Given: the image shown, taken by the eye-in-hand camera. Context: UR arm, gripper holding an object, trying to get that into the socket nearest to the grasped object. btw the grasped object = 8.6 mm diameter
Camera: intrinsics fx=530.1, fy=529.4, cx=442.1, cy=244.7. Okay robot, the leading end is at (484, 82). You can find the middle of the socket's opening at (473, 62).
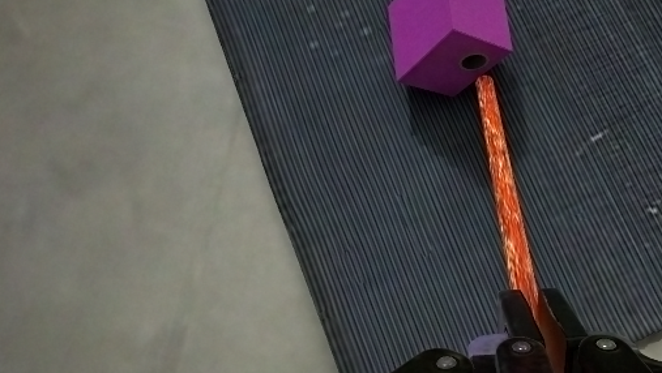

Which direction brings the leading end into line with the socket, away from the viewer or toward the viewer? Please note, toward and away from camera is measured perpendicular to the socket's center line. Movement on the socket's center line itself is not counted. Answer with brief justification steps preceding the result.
Leading end at (484, 82), socket at (473, 62)
Gap along the axis ≈ 8.9 mm
Pushed straight in, it lands at (481, 66)
Its miss has a component of 5.9 px away from the viewer
Scale that way ≈ 1.09 px/mm
Offset = 5.9 / 1.09 = 5.4 mm
So: Toward
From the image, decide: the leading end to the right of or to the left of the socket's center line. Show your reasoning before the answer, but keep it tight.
Leading end at (484, 82), socket at (473, 62)
Gap along the axis ≈ 8.9 mm
Pushed straight in, it lands at (481, 66)
Its miss has a component of 7.0 px to the right
Scale that way ≈ 2.02 px/mm
Offset = 7.0 / 2.02 = 3.5 mm
So: Right
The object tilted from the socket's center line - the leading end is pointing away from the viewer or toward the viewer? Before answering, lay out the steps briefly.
If it were straight, the object would be seen about 61° from end-on
It's seen about 32° from end-on
Its tail end leans 61 - 32 = 29° toward the viewer, so its leading end points away from the viewer
So: Away
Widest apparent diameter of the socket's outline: 25 px
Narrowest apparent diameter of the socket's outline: 14 px
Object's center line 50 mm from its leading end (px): (496, 145)
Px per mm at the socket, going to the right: 2.0
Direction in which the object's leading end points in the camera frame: [-0.05, -0.75, 0.66]
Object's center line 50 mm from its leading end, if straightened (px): (498, 176)
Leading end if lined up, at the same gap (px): (476, 78)
